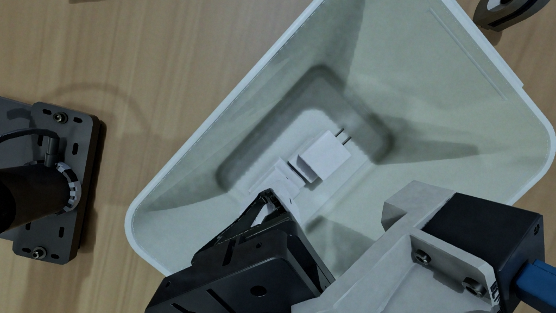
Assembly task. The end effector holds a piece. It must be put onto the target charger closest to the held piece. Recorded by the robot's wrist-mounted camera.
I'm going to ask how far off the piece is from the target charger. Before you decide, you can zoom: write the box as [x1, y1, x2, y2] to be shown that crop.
[190, 130, 310, 250]
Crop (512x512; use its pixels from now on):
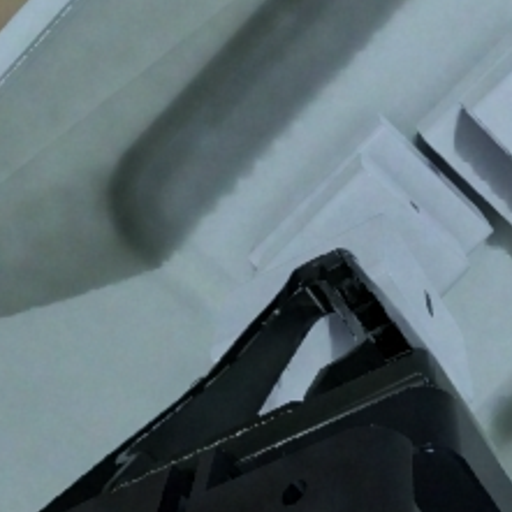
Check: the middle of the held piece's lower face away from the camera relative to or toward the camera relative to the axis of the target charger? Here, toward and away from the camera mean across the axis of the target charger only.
Away
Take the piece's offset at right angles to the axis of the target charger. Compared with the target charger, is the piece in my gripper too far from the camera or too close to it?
It's too far from the camera.
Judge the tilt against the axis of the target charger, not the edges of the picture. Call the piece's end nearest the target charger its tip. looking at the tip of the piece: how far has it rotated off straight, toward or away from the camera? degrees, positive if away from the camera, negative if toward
-14°
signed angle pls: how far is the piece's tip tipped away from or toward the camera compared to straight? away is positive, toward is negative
-14°
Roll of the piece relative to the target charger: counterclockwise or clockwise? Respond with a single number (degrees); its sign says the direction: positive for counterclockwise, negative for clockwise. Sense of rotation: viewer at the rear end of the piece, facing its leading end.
-16
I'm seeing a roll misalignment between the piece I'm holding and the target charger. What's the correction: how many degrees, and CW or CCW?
16° CCW
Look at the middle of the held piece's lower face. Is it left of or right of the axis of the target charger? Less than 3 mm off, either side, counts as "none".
Left
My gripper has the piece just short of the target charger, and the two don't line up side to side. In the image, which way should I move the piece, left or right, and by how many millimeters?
Right, 4.2 mm
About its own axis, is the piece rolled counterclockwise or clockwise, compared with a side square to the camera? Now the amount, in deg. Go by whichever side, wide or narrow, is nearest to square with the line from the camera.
32° counterclockwise
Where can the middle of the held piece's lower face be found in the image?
(346, 310)
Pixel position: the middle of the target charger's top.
(362, 277)
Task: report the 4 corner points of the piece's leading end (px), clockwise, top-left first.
(227, 289), (384, 208), (462, 331), (311, 403)
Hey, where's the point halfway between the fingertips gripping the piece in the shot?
(373, 337)
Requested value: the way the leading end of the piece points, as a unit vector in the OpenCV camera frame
[-0.02, -0.35, 0.94]
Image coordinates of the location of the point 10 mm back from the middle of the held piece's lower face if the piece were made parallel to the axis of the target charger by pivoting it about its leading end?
(346, 326)
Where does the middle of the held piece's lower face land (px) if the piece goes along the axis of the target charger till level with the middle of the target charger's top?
(346, 283)
